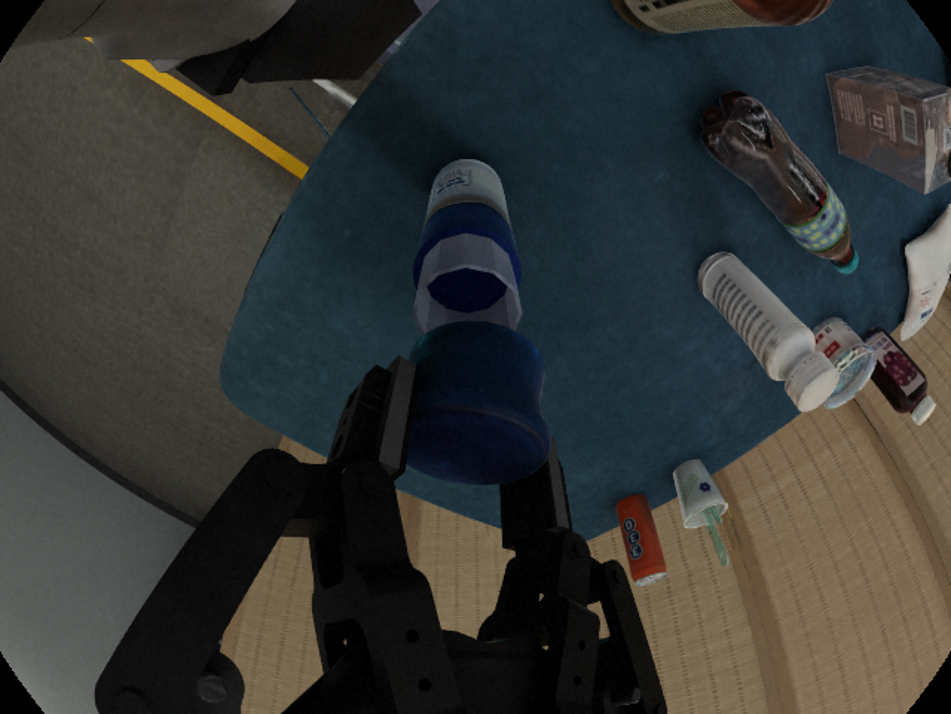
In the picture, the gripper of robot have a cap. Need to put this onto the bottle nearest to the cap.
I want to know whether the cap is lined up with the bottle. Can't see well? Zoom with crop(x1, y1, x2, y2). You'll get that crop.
crop(330, 180, 640, 490)
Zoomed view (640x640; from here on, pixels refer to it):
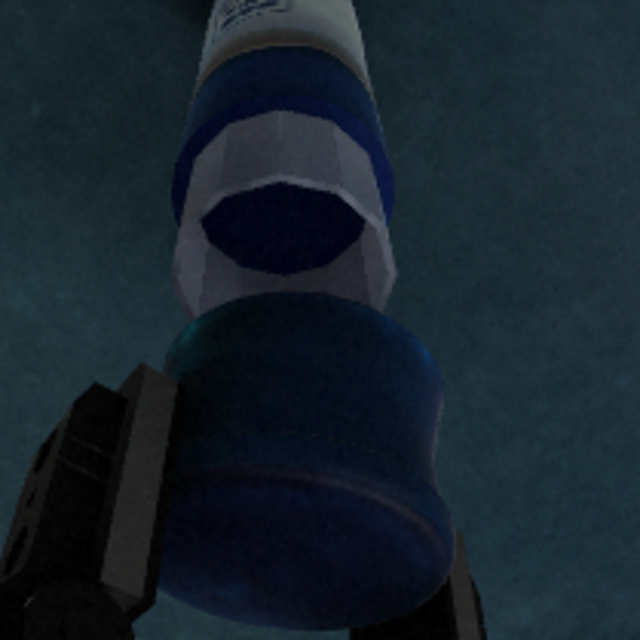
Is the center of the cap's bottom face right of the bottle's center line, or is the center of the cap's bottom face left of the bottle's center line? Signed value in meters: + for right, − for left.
0.003
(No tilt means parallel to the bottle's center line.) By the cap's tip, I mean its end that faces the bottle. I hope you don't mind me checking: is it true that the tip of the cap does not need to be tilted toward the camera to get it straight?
Yes
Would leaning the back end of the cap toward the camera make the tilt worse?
No
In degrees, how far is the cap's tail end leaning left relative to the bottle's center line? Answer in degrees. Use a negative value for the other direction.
6.0
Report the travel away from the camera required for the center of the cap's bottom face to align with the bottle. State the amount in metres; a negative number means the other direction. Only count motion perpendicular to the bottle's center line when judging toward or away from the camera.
-0.011
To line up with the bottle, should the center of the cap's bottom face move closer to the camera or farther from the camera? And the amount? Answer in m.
Closer, 0.011 m
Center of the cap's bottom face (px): [302, 394]
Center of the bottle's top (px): [283, 276]
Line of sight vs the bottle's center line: 33.3°
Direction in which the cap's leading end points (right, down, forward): [0.08, -0.73, 0.67]
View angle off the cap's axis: 49.6°
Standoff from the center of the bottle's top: 0.018 m
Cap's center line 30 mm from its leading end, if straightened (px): [307, 538]
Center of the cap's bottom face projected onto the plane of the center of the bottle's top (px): [300, 329]
